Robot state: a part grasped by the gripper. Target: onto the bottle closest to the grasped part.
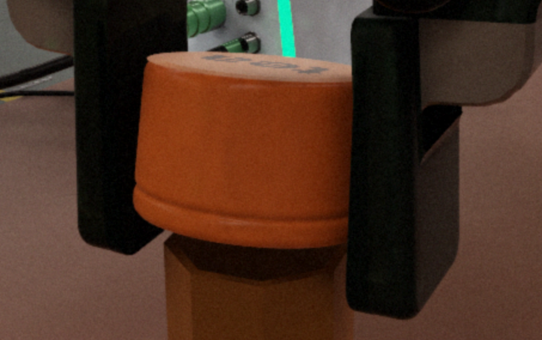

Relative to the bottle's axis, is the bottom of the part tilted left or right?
left
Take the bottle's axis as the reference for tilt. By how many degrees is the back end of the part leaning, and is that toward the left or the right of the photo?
6°, toward the right.
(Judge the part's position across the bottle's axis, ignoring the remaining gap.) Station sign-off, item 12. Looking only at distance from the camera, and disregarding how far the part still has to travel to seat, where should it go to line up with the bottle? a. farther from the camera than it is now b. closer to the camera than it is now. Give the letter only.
a
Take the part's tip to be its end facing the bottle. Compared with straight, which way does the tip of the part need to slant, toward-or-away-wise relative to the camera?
Away from the camera
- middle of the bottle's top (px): (257, 241)
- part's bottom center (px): (248, 218)
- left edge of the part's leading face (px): (132, 207)
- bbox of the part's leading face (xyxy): [132, 191, 366, 251]
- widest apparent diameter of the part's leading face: 236 px
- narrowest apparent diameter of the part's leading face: 57 px
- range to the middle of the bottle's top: 15.9 cm
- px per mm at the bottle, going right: 7.4
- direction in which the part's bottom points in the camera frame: [-0.06, 0.99, 0.15]
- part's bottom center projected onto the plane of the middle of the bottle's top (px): (248, 248)
